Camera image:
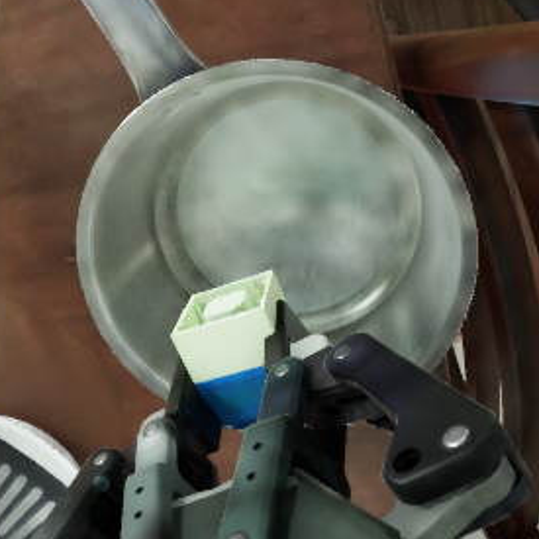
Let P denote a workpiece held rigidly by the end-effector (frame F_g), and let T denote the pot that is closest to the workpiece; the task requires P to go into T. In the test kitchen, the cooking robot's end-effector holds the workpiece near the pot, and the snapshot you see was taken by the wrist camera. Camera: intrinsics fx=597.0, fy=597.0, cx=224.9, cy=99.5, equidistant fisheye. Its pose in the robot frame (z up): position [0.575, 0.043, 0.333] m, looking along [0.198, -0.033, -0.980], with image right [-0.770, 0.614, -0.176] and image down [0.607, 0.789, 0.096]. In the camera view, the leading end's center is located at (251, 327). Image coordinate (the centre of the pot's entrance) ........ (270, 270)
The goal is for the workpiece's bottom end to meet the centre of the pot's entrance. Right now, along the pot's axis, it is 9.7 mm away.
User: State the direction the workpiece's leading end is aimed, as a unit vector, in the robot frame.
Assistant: [0.01, -0.01, -1.00]
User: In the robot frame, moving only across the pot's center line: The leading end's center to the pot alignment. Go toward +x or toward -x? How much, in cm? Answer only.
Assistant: 1.6 cm -x
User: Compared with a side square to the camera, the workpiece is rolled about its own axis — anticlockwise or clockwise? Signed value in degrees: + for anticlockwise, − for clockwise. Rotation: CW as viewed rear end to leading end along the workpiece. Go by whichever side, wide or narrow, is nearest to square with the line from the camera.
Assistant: 35
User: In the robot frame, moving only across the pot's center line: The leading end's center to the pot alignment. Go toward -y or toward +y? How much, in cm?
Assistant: 1.2 cm -y
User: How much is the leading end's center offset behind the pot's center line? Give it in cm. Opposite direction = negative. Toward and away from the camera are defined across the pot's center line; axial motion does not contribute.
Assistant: 2.0
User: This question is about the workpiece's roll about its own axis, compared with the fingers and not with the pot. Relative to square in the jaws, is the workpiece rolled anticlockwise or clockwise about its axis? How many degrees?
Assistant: 11° clockwise
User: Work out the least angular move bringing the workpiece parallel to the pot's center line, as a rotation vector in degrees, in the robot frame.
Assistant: [1, 0, 0]
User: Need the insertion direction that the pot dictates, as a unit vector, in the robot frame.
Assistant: [0.00, 0.00, -1.00]
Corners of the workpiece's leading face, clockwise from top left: (191, 295), (273, 269), (310, 357), (232, 380)
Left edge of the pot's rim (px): (85, 213)
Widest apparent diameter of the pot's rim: 387 px
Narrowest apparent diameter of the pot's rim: 358 px
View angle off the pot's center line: 23°
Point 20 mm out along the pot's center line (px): (264, 291)
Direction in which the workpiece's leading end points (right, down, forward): [0.16, -0.10, 0.98]
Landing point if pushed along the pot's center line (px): (255, 316)
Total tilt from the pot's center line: 1°
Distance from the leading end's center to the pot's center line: 2.0 cm
